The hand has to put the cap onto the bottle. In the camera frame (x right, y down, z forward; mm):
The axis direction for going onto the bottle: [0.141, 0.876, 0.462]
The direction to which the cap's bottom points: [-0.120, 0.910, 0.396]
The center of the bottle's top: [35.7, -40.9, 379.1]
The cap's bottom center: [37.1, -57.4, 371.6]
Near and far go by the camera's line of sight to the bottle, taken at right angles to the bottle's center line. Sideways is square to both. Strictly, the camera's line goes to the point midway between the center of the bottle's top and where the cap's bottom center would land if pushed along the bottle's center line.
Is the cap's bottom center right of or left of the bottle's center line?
Right

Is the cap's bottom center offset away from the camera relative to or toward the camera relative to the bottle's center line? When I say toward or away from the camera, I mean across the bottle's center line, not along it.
Away

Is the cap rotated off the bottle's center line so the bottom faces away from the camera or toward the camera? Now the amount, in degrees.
Toward, 5.2°

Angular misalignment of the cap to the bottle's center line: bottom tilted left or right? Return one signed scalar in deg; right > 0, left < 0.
-14.8
